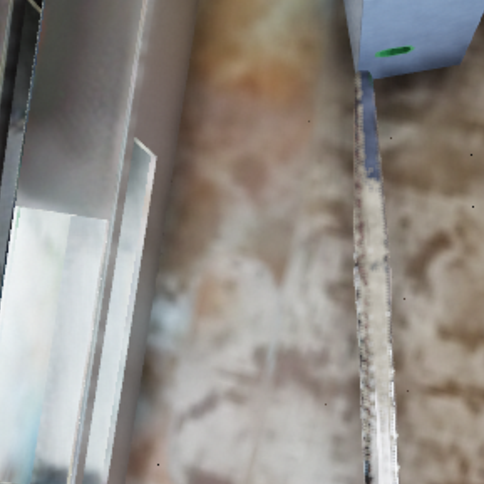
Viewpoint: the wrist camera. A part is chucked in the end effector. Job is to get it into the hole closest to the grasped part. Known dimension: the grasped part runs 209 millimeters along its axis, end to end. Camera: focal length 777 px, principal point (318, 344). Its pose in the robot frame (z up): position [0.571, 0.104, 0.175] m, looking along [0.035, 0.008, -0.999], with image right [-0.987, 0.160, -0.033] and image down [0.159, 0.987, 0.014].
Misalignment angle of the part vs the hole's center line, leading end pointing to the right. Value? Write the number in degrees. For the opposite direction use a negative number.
5
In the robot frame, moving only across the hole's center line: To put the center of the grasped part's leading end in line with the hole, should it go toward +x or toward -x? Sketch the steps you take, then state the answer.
Move to the right ≈ 7.0 mm, along [-1.00, 0.00, 0.10]
Move further from the camera ≈ -1.3 mm, along [-0.10, 0.00, -1.00]
x: 7.0 × -1.0 + -1.3 × -0.1 = -6.9 mm
Final answer: -x
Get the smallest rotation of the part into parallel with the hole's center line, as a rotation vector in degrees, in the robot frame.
[-21, 0, 7]
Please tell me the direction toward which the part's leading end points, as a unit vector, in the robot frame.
[-0.12, -0.93, -0.35]
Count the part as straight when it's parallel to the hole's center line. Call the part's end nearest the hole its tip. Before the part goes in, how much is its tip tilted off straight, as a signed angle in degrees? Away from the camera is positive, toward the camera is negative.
+21°
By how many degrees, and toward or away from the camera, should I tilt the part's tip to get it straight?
21 degrees, toward the camera.
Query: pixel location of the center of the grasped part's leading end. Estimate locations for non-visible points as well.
(363, 71)
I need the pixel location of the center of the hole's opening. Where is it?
(395, 51)
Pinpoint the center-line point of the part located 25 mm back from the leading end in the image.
(368, 177)
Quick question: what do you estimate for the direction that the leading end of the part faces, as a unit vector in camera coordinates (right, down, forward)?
[-0.02, -0.94, 0.34]
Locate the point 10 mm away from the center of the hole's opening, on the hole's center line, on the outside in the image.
(402, 100)
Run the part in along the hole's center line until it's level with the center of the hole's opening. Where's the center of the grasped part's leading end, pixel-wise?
(361, 60)
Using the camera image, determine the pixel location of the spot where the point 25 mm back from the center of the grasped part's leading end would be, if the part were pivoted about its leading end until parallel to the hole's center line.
(382, 191)
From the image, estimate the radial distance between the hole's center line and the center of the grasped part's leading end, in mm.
7.1
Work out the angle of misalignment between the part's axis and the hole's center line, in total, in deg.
22
